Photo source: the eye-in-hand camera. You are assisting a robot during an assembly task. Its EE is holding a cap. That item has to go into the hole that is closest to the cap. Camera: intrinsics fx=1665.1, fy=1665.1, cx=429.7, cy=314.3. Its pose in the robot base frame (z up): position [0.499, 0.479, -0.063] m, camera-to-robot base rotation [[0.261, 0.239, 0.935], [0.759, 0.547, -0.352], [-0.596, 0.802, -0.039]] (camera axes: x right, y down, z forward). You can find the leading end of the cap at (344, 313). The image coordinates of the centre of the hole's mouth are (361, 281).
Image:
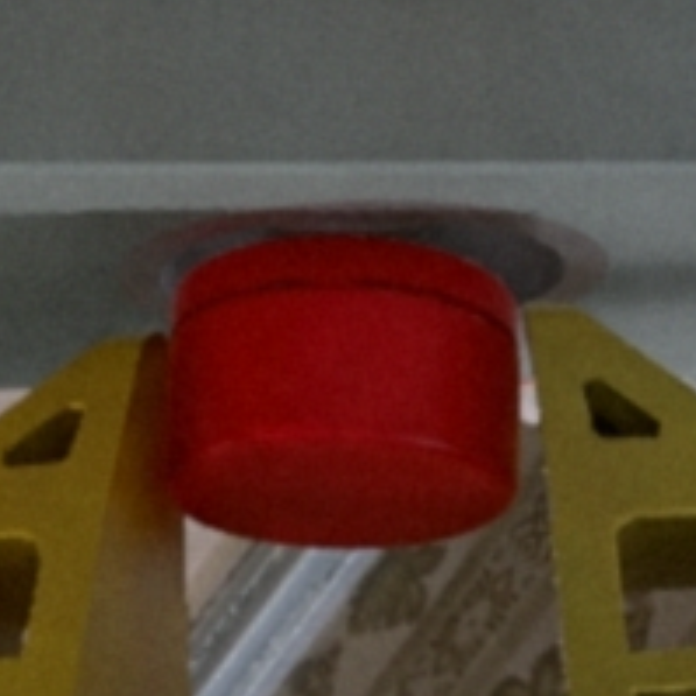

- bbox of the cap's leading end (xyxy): [173, 233, 517, 380]
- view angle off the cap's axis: 65.1 degrees
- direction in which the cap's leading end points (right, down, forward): [0.00, -0.91, 0.42]
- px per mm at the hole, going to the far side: 3.3
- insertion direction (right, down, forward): [-0.04, -0.96, 0.26]
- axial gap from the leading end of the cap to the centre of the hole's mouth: 2.8 mm
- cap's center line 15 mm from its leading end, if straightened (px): (349, 488)
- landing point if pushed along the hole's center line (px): (343, 282)
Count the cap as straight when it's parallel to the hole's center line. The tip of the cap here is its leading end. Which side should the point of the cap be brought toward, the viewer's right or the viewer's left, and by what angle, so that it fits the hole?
The viewer's left, 3.1°
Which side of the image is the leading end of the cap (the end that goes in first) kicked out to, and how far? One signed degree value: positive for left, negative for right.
-3.1°
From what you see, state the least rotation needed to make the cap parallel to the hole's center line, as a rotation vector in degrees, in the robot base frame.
[0, 8, -7]
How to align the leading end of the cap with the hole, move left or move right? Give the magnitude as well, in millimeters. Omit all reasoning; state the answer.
right, 1.5 mm
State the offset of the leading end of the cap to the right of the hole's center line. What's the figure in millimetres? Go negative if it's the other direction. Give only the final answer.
-1.5
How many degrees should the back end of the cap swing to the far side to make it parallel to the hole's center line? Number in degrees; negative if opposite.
9.8
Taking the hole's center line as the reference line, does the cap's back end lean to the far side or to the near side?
near side
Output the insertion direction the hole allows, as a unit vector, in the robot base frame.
[0.00, -0.65, -0.76]
